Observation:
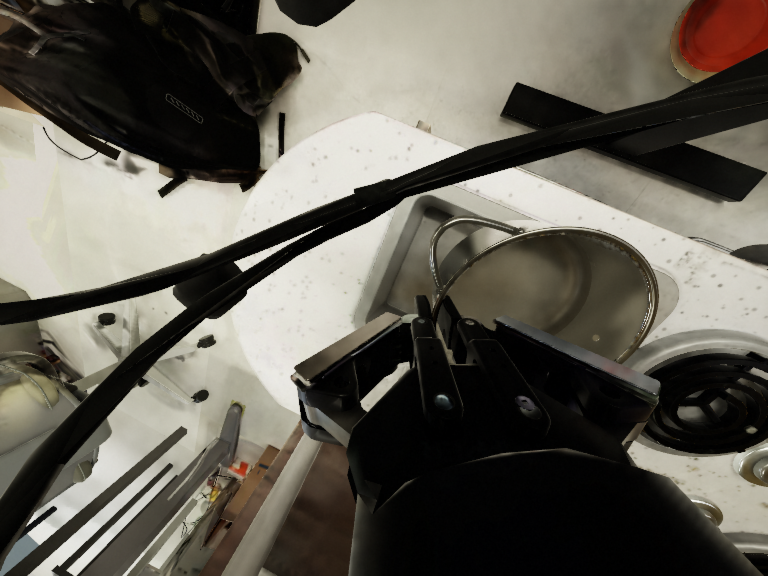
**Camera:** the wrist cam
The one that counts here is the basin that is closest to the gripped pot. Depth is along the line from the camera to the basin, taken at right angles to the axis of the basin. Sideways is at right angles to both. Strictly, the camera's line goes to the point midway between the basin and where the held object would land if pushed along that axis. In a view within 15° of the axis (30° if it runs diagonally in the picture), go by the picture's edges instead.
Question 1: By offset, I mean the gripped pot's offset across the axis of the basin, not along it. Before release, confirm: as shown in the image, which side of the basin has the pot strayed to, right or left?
Right
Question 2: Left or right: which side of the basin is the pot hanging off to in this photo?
right
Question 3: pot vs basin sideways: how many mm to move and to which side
20.9 mm, left
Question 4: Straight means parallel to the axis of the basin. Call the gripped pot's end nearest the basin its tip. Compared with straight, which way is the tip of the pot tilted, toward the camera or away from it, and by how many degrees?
Toward the camera, 10.3°
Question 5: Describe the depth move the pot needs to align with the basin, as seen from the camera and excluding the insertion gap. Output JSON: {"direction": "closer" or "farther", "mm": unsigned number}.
{"direction": "farther", "mm": 29.0}
